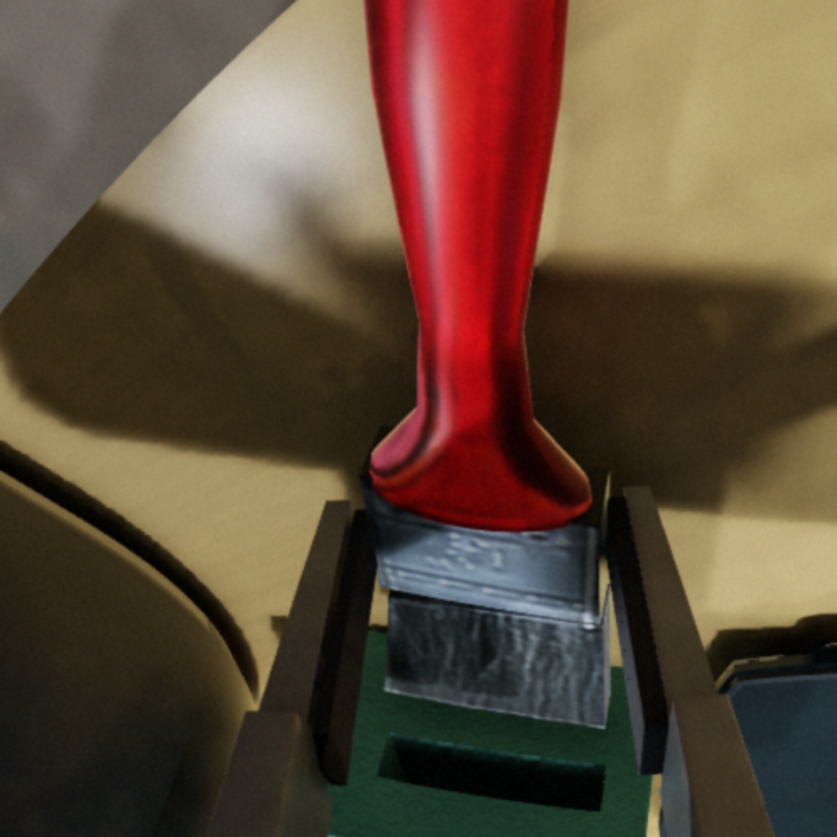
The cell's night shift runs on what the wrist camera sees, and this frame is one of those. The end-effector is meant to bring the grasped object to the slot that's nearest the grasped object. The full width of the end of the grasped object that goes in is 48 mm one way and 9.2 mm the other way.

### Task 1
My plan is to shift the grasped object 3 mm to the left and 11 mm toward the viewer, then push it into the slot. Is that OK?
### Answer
Yes. It's already straight, so go ahead.

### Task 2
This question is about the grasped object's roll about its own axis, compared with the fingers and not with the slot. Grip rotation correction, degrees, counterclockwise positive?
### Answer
+13°

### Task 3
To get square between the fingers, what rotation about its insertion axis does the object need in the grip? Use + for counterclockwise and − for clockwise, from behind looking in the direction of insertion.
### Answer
13°
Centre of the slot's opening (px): (491, 773)
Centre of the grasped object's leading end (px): (496, 693)
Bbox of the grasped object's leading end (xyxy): [383, 656, 610, 729]
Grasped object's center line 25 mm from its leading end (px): (491, 636)
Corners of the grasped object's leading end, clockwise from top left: (395, 656), (610, 692), (604, 729), (383, 691)
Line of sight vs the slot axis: 22°
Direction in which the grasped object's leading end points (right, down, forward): [0.02, 0.76, 0.65]
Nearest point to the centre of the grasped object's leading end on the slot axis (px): (487, 742)
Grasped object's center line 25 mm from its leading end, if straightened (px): (491, 635)
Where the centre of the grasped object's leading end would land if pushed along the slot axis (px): (499, 728)
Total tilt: 0°
